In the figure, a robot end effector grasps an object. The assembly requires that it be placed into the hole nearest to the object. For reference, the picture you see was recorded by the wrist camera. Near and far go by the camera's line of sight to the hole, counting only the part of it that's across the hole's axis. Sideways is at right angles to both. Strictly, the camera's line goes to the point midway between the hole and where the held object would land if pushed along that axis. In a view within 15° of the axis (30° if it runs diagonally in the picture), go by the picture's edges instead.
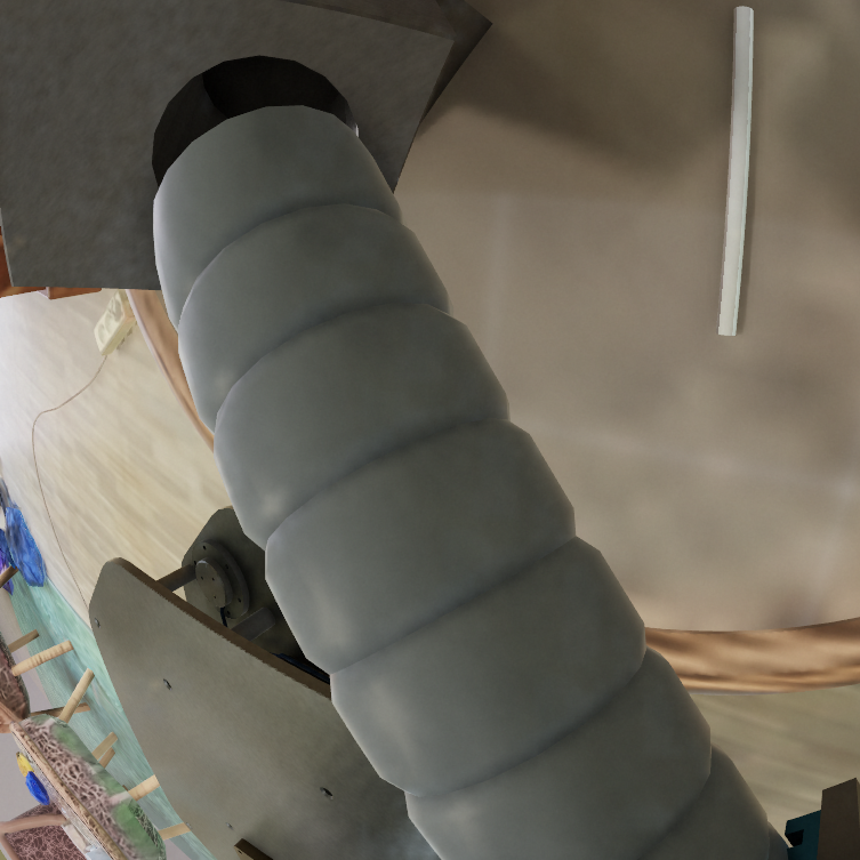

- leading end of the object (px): (260, 197)
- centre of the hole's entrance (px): (254, 157)
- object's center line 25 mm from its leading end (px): (338, 386)
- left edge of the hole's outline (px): (151, 150)
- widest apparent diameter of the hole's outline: 209 px
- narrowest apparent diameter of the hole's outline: 185 px
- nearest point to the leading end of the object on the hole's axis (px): (245, 207)
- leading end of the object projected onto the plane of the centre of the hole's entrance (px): (268, 149)
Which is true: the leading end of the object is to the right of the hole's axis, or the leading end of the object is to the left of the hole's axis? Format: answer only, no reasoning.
right
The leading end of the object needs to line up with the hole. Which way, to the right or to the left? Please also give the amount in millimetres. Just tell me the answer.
left, 1.6 mm
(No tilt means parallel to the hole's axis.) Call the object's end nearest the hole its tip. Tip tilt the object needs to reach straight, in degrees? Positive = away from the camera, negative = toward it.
+10.5°
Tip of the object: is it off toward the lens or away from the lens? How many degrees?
Toward the lens, 10.5°
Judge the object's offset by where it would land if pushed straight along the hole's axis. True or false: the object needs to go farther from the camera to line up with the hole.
True
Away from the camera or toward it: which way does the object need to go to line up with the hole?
away
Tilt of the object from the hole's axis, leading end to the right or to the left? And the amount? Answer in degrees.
left, 20.0°
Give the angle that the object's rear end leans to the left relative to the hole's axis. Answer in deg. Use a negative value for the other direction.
-20.0
